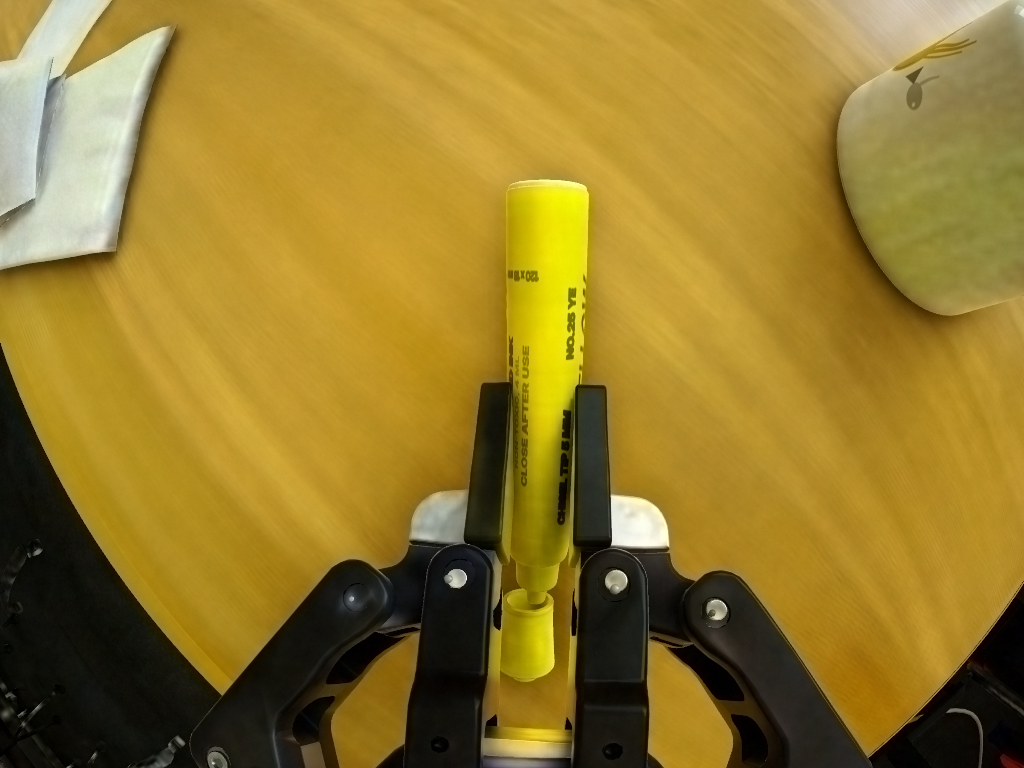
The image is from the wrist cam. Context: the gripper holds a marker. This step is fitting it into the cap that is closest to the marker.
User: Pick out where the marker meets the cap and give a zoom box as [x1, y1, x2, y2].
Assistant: [430, 480, 610, 660]
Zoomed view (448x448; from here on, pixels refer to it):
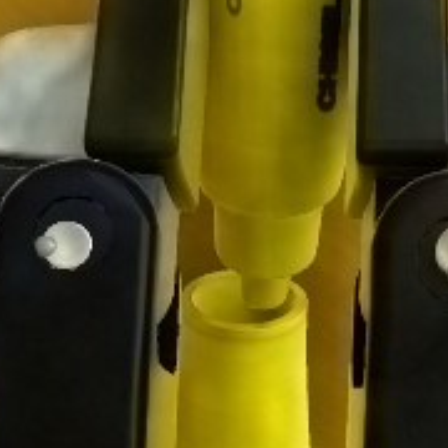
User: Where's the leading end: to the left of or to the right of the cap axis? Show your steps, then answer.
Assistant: Leading end at (263, 308), cap at (244, 298)
Gap along the axis ≈ 1.7 mm
Pushed straight in, it lands at (262, 320)
Its miss has a component of 19.4 px to the right
Scale that way ≈ 8.45 px/mm
Offset = 19.4 / 8.45 = 2.3 mm
Answer: Right
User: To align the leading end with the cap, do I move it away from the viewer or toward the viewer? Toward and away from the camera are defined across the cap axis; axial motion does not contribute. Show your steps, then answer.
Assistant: Leading end at (263, 308), cap at (244, 298)
Gap along the axis ≈ 1.7 mm
Pushed straight in, it lands at (262, 320)
Its miss has a component of 21.6 px toward the viewer
Scale that way ≈ 4.14 px/mm
Offset = 21.6 / 4.14 = 5.2 mm
Answer: Away
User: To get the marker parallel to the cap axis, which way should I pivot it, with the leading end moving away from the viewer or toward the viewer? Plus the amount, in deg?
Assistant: Toward, 11 degrees
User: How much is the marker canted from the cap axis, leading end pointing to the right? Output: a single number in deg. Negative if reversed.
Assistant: 0
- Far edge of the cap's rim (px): (245, 274)
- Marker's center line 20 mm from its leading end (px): (269, 170)
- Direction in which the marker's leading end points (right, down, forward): [-0.01, 0.97, 0.25]
